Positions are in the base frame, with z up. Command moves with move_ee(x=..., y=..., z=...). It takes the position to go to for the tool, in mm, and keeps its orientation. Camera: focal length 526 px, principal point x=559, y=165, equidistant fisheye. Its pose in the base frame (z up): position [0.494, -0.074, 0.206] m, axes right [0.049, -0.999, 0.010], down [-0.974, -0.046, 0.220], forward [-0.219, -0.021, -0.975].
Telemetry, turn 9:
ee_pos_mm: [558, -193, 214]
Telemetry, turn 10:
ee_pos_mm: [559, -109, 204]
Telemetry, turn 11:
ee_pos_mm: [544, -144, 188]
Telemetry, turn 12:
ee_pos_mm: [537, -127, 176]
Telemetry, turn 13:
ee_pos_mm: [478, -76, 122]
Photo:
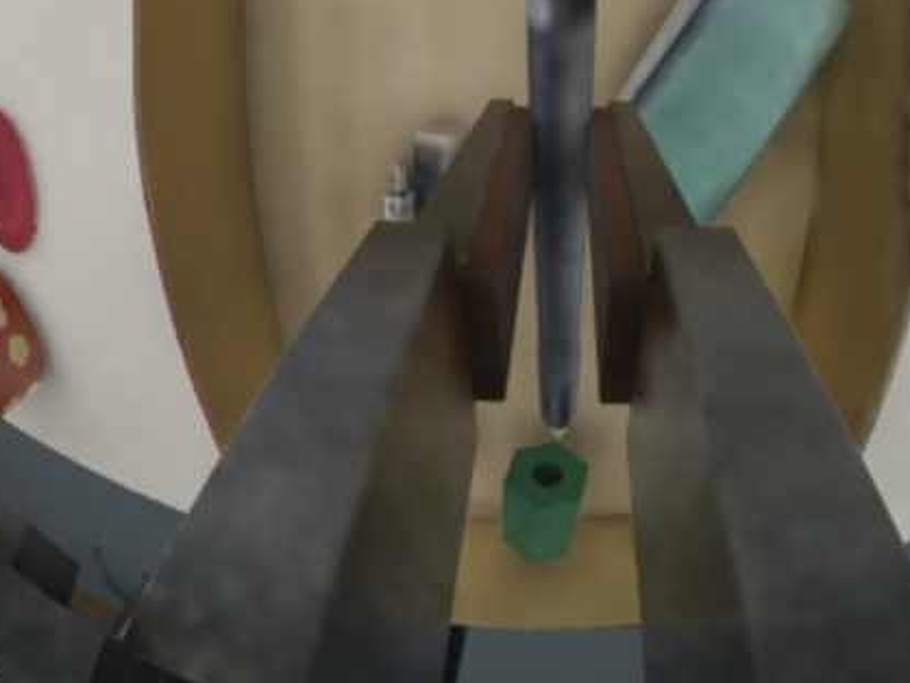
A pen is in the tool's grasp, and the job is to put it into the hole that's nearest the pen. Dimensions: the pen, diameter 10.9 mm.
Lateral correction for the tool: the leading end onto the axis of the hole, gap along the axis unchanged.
move_ee(x=479, y=-74, z=118)
